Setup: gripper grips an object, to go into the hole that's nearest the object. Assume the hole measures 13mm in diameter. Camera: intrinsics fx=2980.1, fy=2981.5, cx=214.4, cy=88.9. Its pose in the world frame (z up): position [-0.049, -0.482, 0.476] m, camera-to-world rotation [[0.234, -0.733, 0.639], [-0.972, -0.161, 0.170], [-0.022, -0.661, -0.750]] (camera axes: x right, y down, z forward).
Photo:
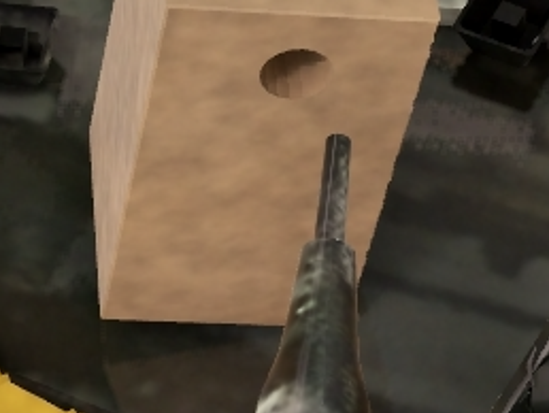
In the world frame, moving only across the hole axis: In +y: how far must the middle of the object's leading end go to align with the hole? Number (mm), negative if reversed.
5.5
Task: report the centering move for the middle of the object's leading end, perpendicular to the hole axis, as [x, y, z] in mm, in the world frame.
[-1.7, 5.5, 1.4]
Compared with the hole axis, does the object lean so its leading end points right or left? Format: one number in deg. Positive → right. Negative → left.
10
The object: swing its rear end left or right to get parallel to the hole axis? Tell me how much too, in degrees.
10 deg right
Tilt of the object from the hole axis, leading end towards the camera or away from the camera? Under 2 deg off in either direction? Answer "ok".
towards
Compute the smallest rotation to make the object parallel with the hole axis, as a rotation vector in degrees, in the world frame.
[-1, 4, 10]
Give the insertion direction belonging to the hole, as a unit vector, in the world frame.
[0.95, 0.30, 0.00]
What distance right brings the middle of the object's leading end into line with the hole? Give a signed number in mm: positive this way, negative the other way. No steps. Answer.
-5.6
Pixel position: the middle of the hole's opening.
[296, 74]
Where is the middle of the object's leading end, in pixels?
[338, 141]
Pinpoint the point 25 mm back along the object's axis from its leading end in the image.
[327, 264]
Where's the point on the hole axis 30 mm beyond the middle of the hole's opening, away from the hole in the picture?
[313, 209]
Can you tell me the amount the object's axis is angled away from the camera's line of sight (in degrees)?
54
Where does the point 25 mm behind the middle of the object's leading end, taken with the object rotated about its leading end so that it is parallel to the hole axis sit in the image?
[353, 257]
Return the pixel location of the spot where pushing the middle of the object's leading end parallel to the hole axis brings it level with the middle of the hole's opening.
[330, 77]
